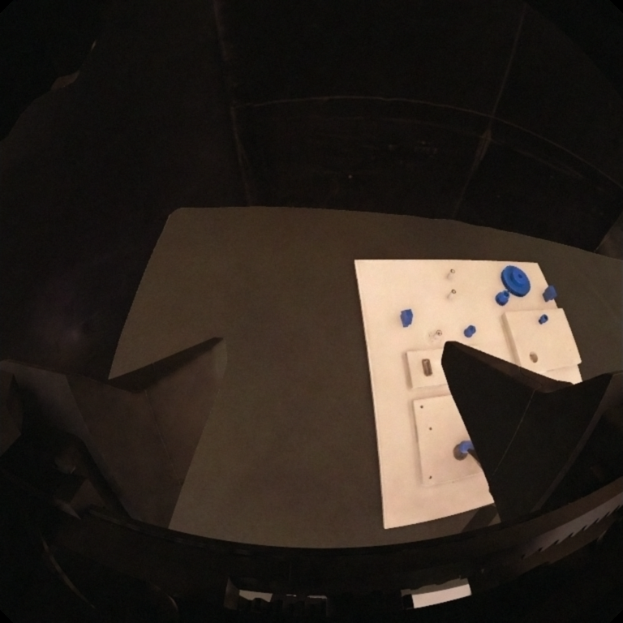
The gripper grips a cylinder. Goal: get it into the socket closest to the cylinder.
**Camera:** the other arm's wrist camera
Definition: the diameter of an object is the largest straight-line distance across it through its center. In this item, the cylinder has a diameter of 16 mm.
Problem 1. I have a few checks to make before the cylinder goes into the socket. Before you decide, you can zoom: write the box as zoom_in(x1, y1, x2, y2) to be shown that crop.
zoom_in(390, 390, 490, 490)
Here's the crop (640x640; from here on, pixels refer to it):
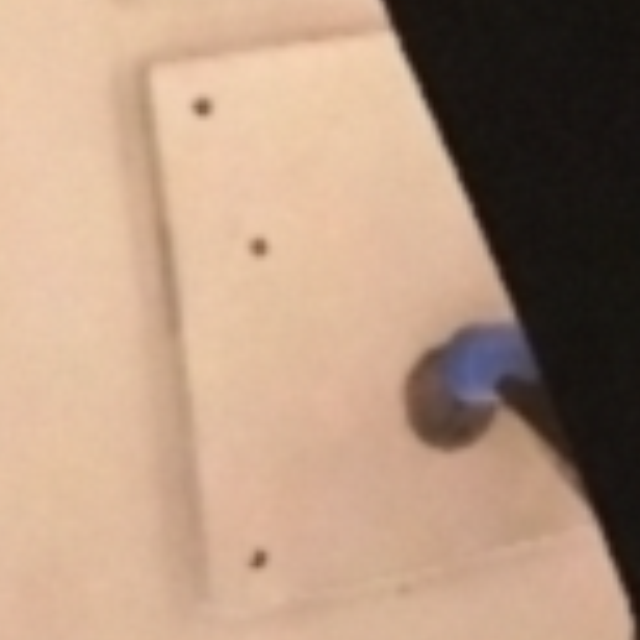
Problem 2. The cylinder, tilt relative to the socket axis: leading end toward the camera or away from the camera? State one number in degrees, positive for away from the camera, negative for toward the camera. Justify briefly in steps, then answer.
Leading end at (476,361)
20 mm back along its center line: (520,360)
If it were straight, that would be at (525,351)
The difference has a component of 5.8 px toward the camera
At about 4.58 px/mm, that's 5.8 / 4.58 = 1.3 mm
Its tail end leans asin(1.3 / 20) = 4° that way, so its leading end points away from the camera
Final answer: 4
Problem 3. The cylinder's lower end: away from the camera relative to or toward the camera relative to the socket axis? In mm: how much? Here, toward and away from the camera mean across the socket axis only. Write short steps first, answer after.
Leading end at (476,361), socket at (451,397)
Gap along the axis ≈ 5.4 mm
Pushed straight in, it lands at (464,364)
Its miss has a component of 15.9 px away from the camera
Scale that way ≈ 4.42 px/mm
Offset = 15.9 / 4.42 = 3.6 mm
Final answer: Away, 3.6 mm
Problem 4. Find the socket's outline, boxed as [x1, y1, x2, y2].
[413, 355, 487, 439]
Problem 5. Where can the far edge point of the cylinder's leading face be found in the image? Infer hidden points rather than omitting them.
(512,355)
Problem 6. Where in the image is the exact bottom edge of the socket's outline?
(455,440)
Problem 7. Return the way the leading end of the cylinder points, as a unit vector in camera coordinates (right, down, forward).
[0.07, 0.42, 0.90]
